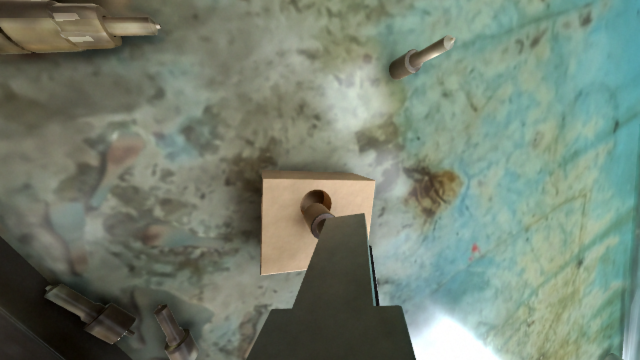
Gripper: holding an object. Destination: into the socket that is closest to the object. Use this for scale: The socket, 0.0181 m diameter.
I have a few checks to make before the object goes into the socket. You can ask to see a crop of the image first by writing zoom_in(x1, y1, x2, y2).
zoom_in(260, 160, 360, 260)
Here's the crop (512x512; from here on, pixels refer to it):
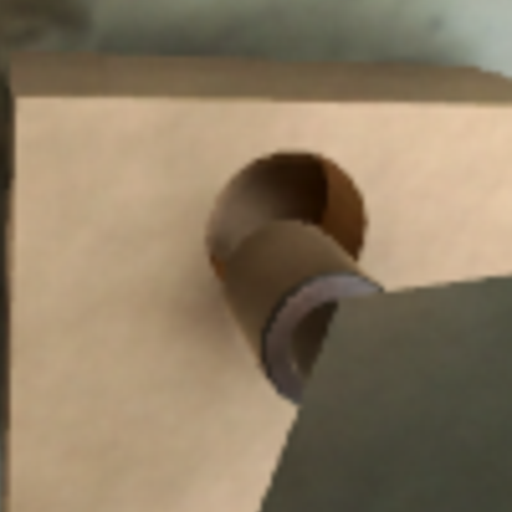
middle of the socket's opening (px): (288, 232)
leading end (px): (283, 280)
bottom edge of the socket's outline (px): (288, 311)
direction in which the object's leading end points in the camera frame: [-0.29, -0.17, 0.94]
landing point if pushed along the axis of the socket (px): (282, 279)
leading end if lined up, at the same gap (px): (289, 232)
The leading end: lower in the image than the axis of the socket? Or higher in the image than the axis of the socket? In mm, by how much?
lower, 5.4 mm
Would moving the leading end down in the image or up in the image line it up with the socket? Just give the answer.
up
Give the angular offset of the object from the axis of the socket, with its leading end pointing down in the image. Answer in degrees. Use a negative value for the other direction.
+0.4
